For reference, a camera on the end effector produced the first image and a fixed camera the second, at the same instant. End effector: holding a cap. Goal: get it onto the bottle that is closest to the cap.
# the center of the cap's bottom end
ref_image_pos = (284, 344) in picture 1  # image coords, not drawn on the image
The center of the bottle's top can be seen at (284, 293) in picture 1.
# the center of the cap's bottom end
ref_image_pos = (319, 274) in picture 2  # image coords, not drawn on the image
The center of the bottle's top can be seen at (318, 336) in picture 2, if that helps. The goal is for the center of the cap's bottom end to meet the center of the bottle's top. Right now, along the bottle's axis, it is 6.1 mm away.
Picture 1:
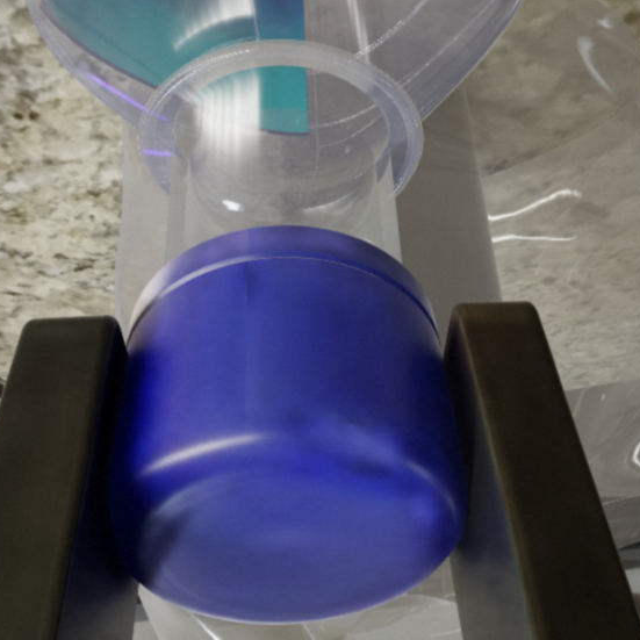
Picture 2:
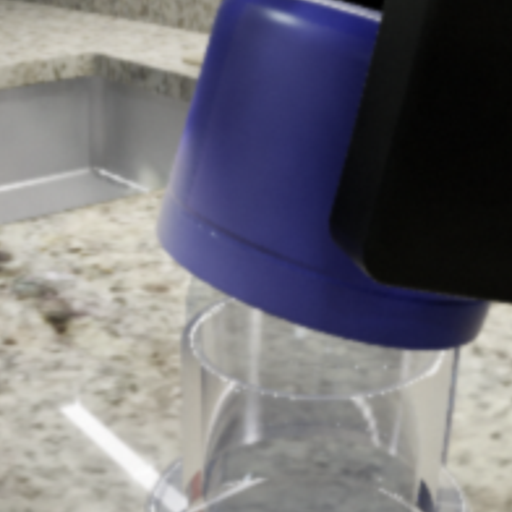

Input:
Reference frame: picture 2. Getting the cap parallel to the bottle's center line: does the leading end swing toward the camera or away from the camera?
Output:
away
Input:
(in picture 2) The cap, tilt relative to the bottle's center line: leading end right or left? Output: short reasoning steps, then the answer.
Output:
Leading end at (319, 274)
10 mm back along its center line: (353, 168)
If it were straight, that would be at (321, 166)
The difference has a component of 32.2 px right
At about 11.44 px/mm, that's 32.2 / 11.44 = 2.8 mm
Its rear end leans asin(2.8 / 10) = 16° that way, so its leading end points left
Answer: left
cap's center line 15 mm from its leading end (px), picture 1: (287, 466)
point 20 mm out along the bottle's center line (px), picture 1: (287, 477)
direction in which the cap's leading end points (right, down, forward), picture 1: [-0.07, -0.68, 0.73]
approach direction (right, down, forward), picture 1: [-0.05, -0.87, 0.50]
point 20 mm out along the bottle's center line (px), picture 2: (322, 121)
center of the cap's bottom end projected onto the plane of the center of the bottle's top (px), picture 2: (317, 336)
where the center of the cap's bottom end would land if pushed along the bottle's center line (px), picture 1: (283, 293)
